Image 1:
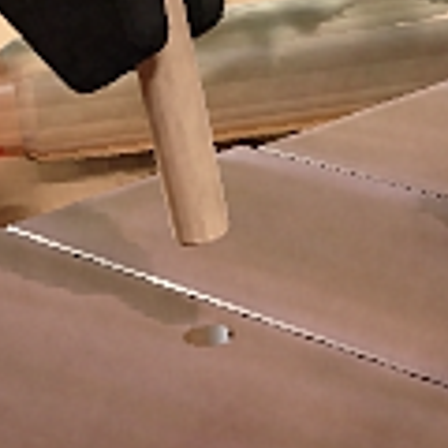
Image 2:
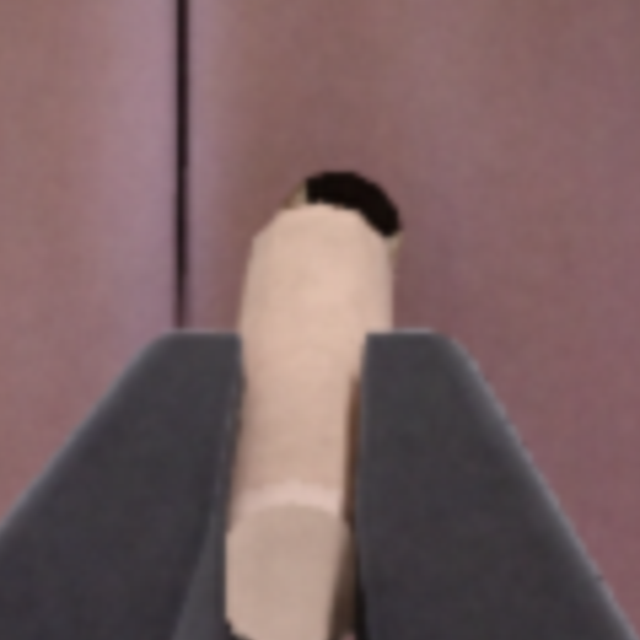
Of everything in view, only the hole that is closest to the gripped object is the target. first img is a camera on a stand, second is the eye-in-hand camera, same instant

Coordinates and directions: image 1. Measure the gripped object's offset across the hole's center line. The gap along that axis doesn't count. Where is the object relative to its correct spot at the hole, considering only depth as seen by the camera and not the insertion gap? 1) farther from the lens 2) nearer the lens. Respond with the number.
2
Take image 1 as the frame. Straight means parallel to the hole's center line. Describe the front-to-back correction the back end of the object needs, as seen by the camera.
Leaning toward the camera
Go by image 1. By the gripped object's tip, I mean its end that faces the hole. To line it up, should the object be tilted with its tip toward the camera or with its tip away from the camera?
Tilt it 2° with its tip away from the camera.
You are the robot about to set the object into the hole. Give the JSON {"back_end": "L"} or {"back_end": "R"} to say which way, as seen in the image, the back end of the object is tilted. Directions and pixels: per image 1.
{"back_end": "L"}
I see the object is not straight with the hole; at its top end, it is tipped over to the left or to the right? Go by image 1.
It is tipped to the left.
